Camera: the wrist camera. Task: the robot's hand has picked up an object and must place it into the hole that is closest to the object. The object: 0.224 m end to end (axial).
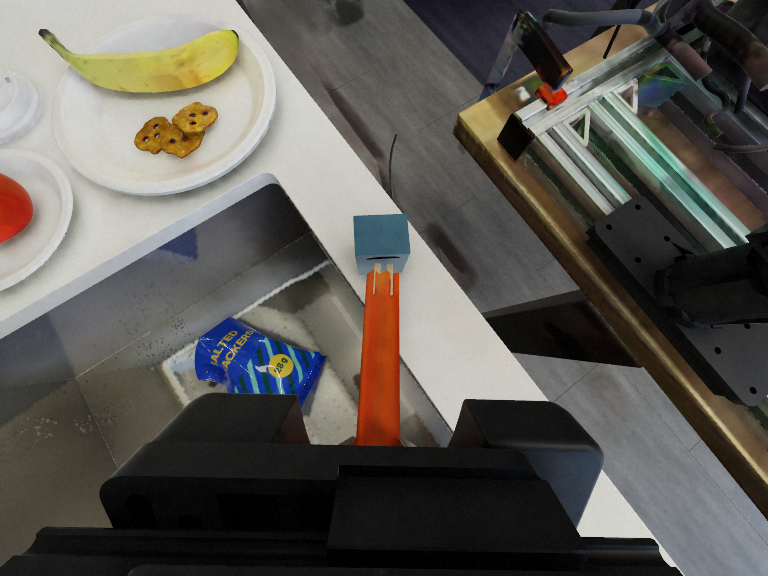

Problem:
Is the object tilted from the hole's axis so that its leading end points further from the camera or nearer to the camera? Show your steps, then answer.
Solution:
If it were straight, the object would be seen about 73° from end-on
It's seen about 57° from end-on
Its rear end leans 73 - 57 = 16° nearer to the camera, so its leading end points further from the camera
Final answer: further
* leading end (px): (383, 264)
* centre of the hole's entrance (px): (383, 257)
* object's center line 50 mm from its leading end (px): (381, 323)
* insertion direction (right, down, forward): [-0.07, -0.98, 0.20]
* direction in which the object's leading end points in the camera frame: [0.03, -0.88, 0.47]
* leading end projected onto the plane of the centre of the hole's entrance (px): (383, 259)
